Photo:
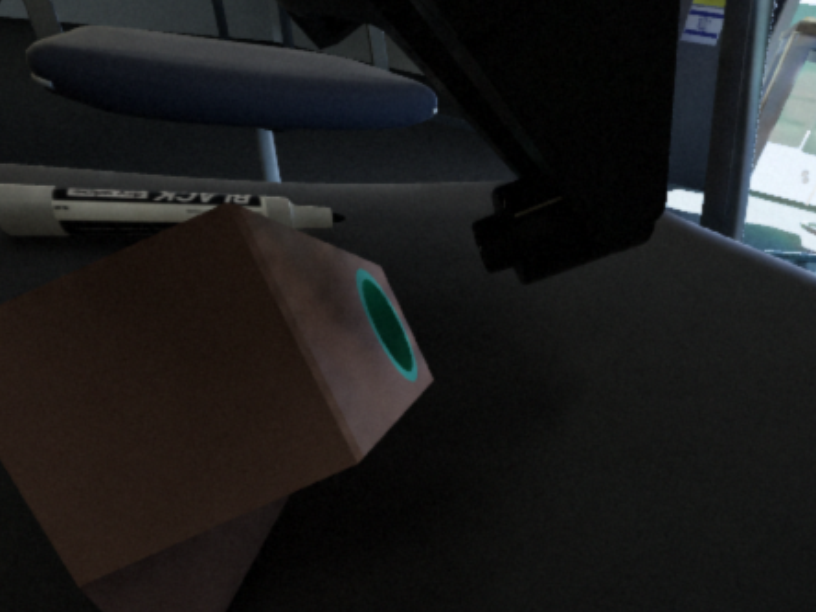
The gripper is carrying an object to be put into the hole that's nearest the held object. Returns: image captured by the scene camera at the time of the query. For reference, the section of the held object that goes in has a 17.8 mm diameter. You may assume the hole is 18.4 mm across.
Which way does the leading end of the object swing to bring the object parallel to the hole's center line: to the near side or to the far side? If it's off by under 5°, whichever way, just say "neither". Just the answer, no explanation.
neither
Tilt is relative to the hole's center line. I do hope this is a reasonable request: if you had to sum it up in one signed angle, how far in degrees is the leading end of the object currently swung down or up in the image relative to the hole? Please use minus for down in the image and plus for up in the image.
+4°
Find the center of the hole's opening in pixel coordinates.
(389, 325)
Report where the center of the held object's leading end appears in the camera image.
(479, 249)
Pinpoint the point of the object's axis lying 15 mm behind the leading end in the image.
(557, 221)
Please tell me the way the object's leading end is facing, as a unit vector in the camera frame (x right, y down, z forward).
[-0.94, 0.34, -0.02]
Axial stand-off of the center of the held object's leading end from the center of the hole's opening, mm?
20.8 mm
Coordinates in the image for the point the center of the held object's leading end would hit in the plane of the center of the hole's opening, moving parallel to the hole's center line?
(374, 296)
